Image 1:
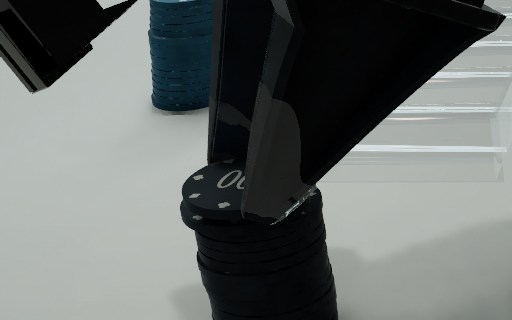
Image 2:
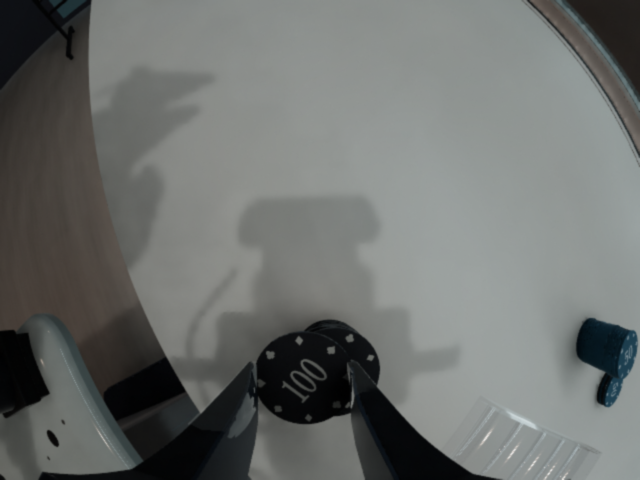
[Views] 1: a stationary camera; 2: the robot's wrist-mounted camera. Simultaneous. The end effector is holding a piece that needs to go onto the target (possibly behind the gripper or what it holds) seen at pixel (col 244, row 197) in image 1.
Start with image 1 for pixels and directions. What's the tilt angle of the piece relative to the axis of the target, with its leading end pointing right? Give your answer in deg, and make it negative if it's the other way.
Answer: +1

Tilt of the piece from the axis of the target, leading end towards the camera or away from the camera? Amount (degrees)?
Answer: 1° away

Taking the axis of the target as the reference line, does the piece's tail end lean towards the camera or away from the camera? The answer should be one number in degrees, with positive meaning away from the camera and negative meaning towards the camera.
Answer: -1

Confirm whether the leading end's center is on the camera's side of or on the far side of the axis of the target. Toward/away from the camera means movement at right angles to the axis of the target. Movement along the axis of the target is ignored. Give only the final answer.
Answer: camera's side

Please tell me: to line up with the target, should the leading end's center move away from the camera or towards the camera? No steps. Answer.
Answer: away
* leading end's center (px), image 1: (249, 189)
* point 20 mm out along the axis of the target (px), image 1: (233, 134)
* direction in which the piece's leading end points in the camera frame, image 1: [0.16, 0.91, 0.39]
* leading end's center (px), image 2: (304, 378)
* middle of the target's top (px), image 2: (334, 372)
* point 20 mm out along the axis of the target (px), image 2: (338, 391)
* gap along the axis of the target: 7 mm
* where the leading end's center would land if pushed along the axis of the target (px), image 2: (304, 372)
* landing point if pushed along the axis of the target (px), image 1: (253, 212)

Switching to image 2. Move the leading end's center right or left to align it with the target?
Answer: right
